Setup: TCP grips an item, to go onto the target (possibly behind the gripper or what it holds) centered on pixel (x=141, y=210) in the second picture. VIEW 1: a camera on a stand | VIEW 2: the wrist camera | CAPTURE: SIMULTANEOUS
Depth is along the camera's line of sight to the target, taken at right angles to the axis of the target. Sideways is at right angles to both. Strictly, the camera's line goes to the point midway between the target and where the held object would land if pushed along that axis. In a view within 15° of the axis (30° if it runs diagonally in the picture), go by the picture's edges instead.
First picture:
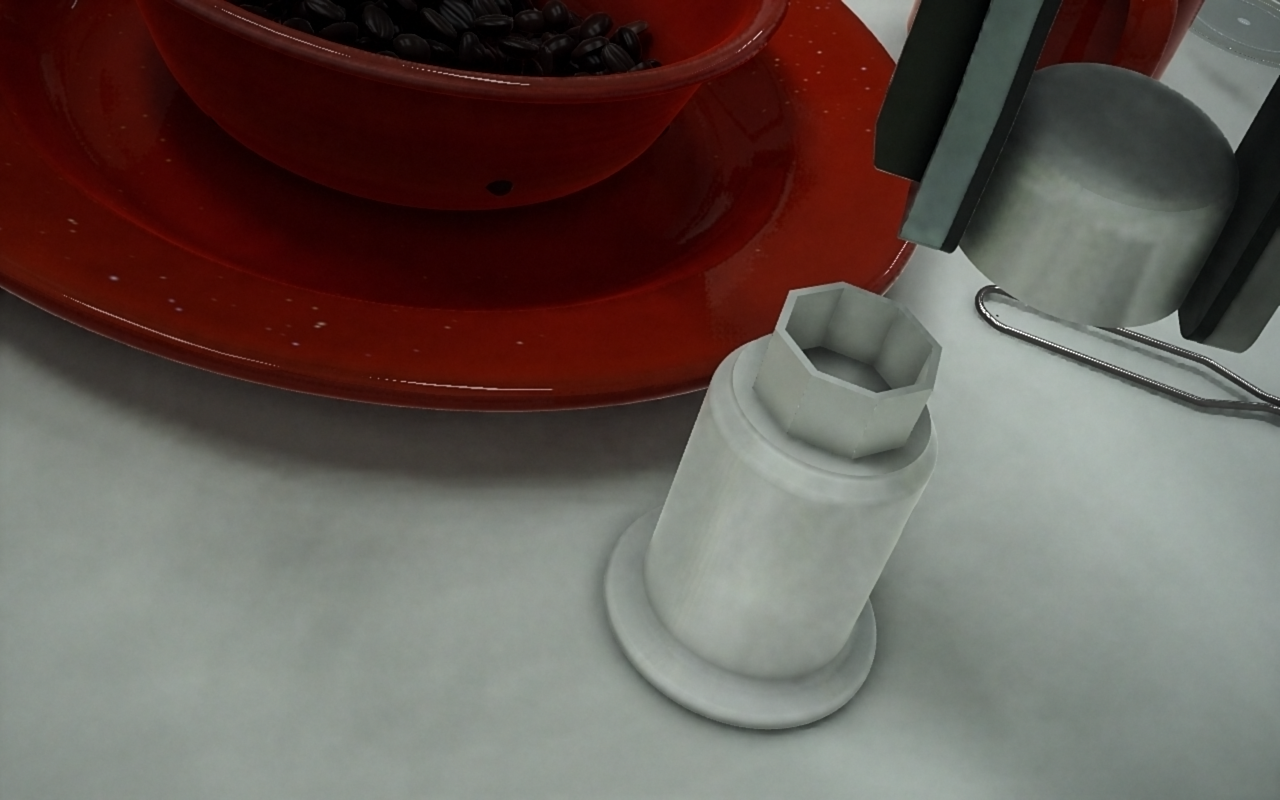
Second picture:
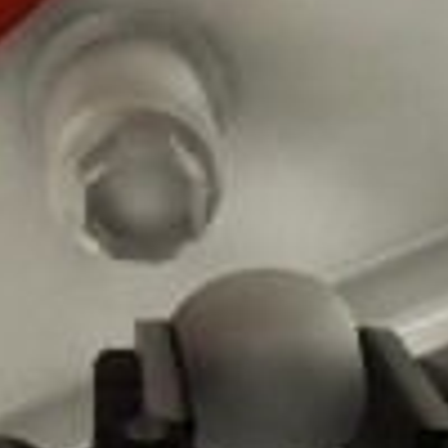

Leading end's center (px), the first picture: [1069, 233]
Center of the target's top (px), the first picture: [859, 338]
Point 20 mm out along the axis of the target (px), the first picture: [907, 231]
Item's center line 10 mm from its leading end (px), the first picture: [1103, 172]
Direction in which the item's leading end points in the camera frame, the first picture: [-0.16, 0.64, 0.75]
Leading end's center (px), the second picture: [258, 349]
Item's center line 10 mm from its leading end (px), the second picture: [266, 388]
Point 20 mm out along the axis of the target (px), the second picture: [149, 254]
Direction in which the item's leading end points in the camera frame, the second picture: [0.03, -0.56, 0.83]
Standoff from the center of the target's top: 34.0 mm
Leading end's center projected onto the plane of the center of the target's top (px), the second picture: [228, 262]
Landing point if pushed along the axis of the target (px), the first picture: [966, 423]
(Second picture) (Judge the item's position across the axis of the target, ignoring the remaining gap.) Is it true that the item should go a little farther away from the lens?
No
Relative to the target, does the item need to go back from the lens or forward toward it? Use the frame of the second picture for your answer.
Forward toward the lens, 15.4 mm.
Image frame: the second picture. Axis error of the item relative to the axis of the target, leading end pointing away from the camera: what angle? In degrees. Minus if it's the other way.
-6
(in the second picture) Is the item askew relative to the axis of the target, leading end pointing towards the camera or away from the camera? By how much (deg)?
6° towards
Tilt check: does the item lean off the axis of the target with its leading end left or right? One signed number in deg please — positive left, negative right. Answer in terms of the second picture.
-4
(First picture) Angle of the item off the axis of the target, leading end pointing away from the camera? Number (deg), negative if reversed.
7
